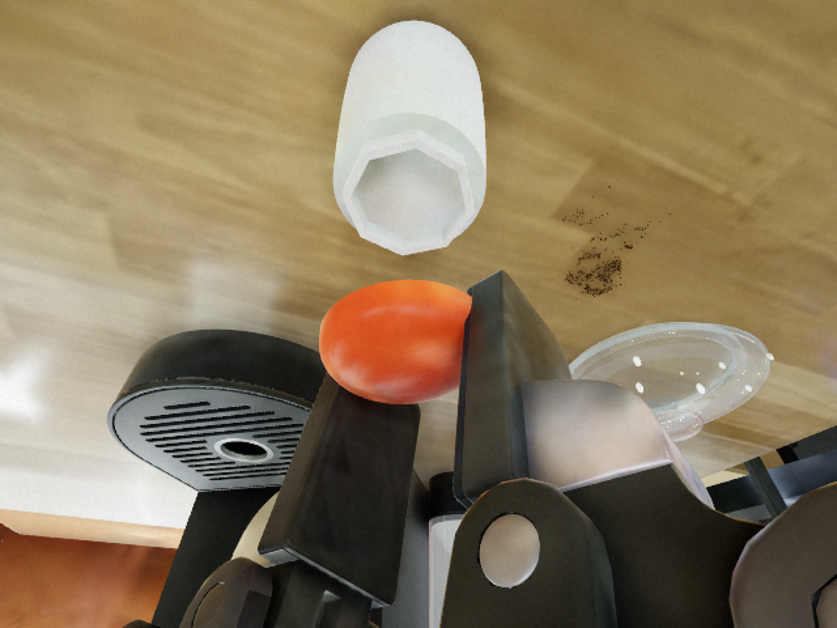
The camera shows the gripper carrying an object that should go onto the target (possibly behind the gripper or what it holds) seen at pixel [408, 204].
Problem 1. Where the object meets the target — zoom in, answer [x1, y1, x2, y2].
[150, 110, 510, 470]
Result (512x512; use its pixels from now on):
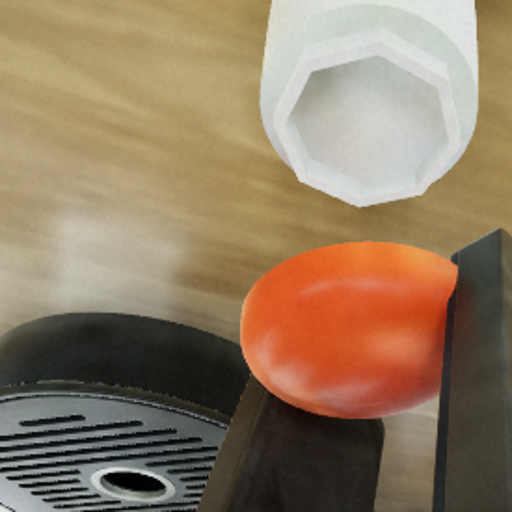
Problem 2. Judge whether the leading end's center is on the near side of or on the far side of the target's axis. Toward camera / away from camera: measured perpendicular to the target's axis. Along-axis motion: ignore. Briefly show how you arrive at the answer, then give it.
Leading end at (362, 319), target at (367, 134)
Gap along the axis ≈ 18.3 mm
Pushed straight on, it lands at (367, 221)
Its miss has a component of 86.8 px to the far side
Scale that way ≈ 5.95 px/mm
Offset = 86.8 / 5.95 = 14.6 mm
Answer: far side
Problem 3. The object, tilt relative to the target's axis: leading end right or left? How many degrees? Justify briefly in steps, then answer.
Leading end at (362, 319)
10 mm back along its center line: (366, 391)
If it were straight, that would be at (359, 388)
The difference has a component of 7.7 px right
At about 8.83 px/mm, that's 7.7 / 8.83 = 0.9 mm
Its rear end leans asin(0.9 / 10) = 5° that way, so its leading end points left
Answer: left, 5 degrees
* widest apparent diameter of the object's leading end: 238 px
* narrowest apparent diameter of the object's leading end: 138 px
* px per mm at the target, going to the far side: 6.9
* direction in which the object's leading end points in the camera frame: [-0.07, -0.79, 0.61]
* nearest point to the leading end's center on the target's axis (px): (362, 231)
